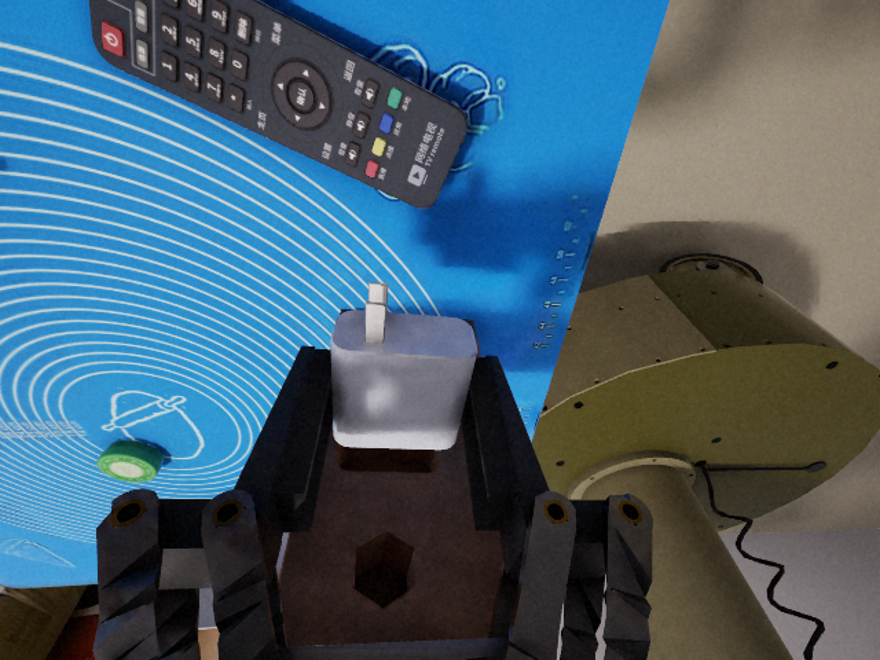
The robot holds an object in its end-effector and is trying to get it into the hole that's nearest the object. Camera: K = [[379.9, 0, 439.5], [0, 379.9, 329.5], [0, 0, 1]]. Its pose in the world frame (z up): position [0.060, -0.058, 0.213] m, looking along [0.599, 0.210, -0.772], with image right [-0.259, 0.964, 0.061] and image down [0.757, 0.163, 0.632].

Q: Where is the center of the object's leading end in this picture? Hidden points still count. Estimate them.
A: (396, 423)
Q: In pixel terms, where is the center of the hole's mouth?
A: (389, 447)
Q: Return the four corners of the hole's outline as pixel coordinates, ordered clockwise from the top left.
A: (341, 422), (438, 426), (442, 473), (333, 470)
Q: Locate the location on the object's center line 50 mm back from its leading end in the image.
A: (407, 320)
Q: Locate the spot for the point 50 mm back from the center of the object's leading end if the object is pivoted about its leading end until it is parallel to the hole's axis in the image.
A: (409, 327)
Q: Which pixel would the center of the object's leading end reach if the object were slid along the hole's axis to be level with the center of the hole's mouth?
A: (390, 466)
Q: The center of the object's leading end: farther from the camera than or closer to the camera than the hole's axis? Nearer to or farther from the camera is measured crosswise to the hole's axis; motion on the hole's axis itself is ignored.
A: closer
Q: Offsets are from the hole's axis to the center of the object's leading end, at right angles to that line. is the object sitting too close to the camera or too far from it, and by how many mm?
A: too close to the camera, 10.0 mm
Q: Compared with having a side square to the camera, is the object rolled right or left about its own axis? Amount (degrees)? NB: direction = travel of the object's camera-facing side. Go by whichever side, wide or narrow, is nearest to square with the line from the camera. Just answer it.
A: right, 3°
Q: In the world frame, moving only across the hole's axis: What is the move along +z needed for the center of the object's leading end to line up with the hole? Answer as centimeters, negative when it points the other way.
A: -1.00
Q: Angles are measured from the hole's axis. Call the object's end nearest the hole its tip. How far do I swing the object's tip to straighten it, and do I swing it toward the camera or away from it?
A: 4°, away from the camera
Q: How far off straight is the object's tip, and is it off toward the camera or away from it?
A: 4°, toward the camera
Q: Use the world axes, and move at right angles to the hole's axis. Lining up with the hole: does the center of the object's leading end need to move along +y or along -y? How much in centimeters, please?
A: -y, 0.08 cm
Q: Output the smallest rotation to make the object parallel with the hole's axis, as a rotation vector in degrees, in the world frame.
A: [0, 4, -1]
